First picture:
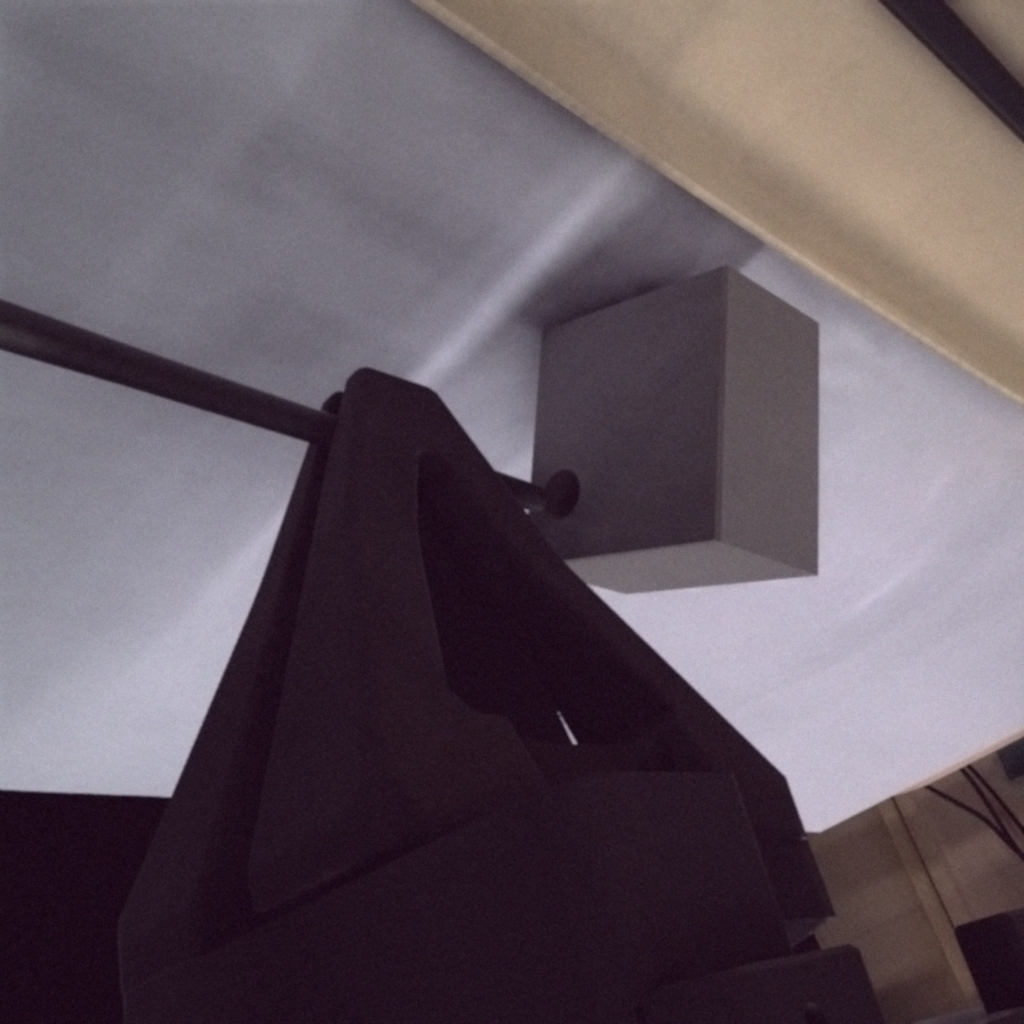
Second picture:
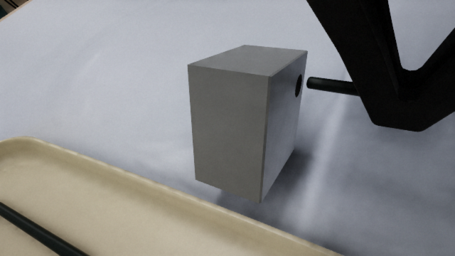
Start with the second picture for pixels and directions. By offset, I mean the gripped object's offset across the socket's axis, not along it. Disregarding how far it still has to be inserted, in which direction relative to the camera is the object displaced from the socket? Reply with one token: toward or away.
away

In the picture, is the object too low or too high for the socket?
It's too high in the picture.
